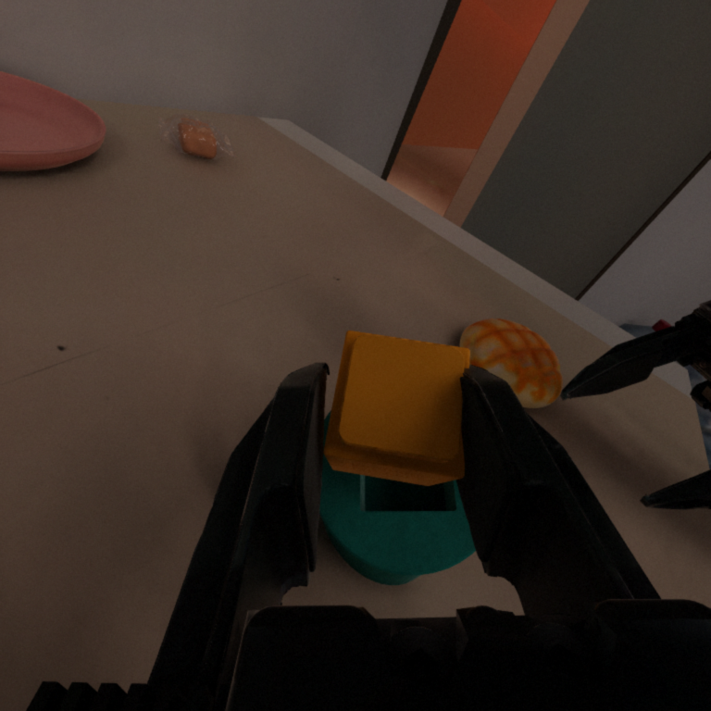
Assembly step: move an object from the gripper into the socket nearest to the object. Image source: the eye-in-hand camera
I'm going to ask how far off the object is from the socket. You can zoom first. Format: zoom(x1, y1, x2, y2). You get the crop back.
zoom(290, 270, 560, 540)
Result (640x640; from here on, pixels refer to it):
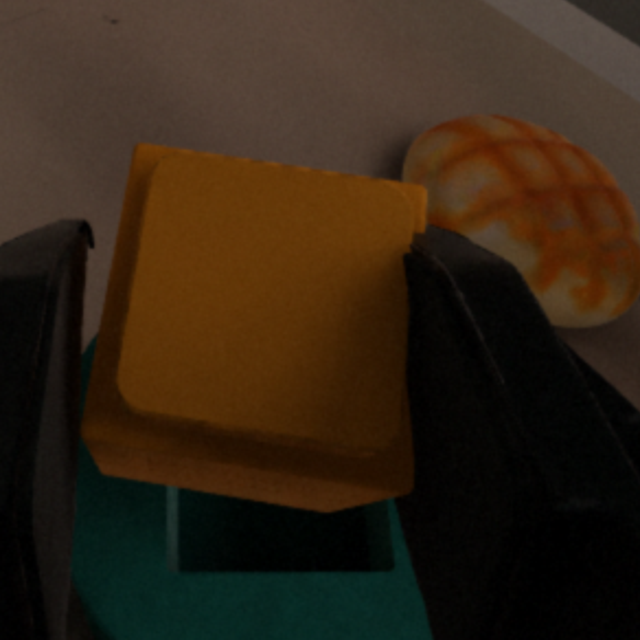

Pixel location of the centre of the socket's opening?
(273, 456)

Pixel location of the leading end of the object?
(229, 376)

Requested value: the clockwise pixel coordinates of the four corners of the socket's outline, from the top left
(166, 356), (369, 351), (395, 571), (166, 572)

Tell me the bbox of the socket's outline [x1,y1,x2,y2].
[166, 351, 395, 572]

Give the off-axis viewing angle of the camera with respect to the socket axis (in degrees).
13 degrees

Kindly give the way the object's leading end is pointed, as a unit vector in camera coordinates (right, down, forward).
[-0.01, 0.38, 0.93]

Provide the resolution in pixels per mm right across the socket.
6.4

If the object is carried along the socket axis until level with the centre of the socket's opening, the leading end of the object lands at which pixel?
(231, 412)

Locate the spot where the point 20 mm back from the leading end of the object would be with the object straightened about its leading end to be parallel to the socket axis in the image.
(227, 325)

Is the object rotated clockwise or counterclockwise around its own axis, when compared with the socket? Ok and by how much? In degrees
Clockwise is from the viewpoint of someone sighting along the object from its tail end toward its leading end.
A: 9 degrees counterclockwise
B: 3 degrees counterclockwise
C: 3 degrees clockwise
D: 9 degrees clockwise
D

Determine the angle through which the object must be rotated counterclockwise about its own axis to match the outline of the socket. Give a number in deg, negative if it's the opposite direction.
9

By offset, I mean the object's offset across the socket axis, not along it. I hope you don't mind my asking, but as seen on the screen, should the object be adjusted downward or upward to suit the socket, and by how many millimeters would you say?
Downward, 7 mm

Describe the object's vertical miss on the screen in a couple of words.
Too far up

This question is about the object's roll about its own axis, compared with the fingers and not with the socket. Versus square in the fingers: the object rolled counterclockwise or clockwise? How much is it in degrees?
clockwise, 9 degrees

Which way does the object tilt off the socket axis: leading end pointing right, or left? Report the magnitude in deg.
left, 6 degrees

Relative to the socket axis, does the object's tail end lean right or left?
right

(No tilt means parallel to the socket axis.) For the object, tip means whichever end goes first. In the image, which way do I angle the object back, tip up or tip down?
Tip down

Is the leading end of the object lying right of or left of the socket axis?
left

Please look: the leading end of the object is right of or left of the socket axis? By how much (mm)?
left, 6 mm
